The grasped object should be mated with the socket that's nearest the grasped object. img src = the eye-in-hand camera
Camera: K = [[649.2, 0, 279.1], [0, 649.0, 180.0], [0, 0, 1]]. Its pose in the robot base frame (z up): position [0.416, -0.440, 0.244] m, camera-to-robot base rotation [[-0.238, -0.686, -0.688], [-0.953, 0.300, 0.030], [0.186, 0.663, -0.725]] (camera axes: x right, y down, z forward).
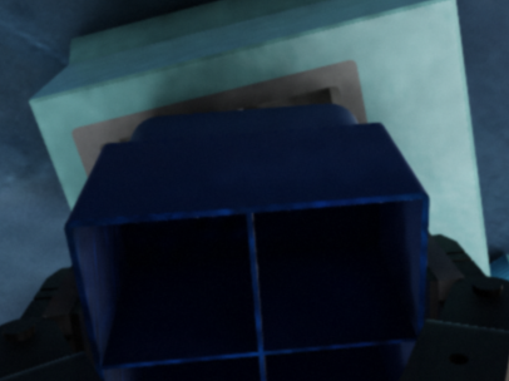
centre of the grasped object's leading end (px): (251, 212)
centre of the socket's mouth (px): (248, 223)
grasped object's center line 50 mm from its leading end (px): (259, 323)
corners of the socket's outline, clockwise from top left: (98, 144), (338, 84), (380, 292), (169, 344)
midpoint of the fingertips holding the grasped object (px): (255, 270)
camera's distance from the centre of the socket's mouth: 18.6 cm
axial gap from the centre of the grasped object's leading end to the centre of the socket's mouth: 4.3 mm
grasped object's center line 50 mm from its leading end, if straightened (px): (262, 311)
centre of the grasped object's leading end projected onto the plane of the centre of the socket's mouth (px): (250, 206)
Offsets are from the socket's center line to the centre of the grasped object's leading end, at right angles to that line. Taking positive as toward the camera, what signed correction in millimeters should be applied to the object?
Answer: -5.0 mm
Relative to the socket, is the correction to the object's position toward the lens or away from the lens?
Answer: Away from the lens
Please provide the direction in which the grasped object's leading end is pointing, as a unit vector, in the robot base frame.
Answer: [-0.33, -0.03, -0.95]
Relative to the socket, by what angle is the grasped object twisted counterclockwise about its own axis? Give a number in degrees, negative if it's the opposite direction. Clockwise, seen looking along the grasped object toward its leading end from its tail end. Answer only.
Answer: -10
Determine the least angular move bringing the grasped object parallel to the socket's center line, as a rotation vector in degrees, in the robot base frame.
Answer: [2, 3, -1]
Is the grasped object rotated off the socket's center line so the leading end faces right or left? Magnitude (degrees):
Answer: right, 1 degree
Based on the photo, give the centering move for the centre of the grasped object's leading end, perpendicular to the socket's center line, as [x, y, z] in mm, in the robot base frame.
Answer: [-4.3, 2.3, 1.7]
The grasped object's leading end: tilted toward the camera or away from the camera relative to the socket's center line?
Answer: toward
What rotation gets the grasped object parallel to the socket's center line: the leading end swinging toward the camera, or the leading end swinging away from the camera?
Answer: away
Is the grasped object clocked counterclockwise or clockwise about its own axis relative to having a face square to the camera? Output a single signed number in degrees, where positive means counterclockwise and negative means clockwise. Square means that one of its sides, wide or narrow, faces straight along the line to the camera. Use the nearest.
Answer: 1
